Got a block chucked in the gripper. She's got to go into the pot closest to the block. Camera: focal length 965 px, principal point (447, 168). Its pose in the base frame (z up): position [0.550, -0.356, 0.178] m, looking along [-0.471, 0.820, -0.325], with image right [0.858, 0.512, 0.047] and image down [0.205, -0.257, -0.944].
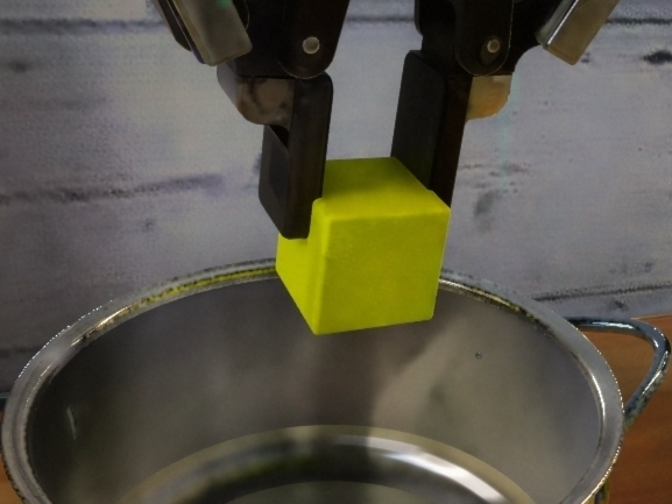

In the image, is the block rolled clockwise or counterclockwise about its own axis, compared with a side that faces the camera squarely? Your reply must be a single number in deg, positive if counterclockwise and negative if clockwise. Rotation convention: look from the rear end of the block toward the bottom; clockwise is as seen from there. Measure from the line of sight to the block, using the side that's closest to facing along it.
25
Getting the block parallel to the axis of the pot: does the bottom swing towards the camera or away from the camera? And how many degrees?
Towards, 5 degrees
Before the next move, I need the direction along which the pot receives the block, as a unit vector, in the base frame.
[0.00, 0.00, -1.00]
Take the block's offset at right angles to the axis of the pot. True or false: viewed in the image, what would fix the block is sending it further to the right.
False
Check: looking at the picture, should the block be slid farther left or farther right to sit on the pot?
Farther left
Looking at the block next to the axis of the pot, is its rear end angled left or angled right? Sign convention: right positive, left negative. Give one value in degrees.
6
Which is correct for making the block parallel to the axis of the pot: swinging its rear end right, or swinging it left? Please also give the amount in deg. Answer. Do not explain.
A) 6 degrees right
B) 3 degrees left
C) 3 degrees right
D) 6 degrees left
D
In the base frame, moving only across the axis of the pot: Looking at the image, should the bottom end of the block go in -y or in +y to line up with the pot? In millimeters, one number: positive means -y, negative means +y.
20.0
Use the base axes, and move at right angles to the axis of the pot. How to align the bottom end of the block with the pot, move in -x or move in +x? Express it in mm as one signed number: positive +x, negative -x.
7.4
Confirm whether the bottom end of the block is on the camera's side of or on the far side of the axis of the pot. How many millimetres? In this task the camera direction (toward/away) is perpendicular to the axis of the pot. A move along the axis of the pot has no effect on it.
Far side, 20.5 mm
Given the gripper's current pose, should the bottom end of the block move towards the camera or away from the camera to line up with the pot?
Towards
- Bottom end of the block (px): (352, 295)
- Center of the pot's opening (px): (324, 385)
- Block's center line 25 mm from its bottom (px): (364, 200)
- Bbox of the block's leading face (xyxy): [273, 258, 433, 337]
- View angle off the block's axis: 59 degrees
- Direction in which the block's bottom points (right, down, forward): [-0.16, 0.91, 0.39]
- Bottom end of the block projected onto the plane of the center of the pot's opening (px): (351, 338)
